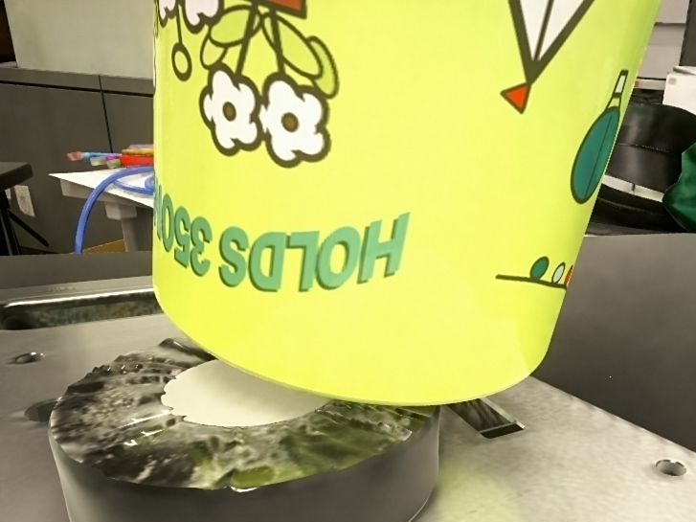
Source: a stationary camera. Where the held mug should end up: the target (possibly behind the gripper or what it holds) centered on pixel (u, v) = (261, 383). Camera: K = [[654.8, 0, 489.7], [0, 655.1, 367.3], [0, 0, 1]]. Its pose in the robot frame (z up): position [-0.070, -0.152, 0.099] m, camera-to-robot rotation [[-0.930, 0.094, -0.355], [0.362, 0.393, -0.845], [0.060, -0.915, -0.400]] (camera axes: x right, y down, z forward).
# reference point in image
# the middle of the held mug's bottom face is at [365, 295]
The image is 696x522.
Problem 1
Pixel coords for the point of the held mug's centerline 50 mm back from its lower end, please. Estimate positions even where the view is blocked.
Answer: [405, 60]
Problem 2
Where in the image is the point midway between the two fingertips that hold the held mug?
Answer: [276, 24]
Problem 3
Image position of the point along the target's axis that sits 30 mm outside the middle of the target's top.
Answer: [248, 232]
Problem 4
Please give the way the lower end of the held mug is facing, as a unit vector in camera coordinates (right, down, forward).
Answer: [-0.25, 0.83, 0.50]
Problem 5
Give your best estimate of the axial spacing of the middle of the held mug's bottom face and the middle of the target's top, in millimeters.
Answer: 11.3 mm
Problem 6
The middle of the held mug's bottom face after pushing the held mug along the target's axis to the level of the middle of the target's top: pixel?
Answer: [366, 342]
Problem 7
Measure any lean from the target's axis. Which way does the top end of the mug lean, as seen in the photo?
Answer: Right
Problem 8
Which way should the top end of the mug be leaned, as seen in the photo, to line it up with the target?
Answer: Left
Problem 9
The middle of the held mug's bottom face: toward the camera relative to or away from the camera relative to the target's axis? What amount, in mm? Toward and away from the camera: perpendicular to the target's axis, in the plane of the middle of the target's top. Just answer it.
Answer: away, 20.0 mm
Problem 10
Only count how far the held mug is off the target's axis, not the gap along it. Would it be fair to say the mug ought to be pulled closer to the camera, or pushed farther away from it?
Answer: pulled
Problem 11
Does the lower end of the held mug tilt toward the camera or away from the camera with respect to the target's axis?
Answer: away
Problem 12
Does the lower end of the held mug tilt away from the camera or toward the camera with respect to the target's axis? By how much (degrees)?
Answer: away, 10 degrees
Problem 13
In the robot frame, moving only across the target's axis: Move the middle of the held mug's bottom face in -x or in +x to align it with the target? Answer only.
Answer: +x
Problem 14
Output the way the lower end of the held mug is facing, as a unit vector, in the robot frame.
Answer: [0.13, -0.18, -0.97]
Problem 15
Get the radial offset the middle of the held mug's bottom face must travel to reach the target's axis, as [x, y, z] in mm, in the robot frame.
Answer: [24.3, 17.3, 0.0]
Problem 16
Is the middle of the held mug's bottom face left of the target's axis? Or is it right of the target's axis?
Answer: right
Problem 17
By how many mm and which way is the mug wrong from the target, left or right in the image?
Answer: 22.1 mm right
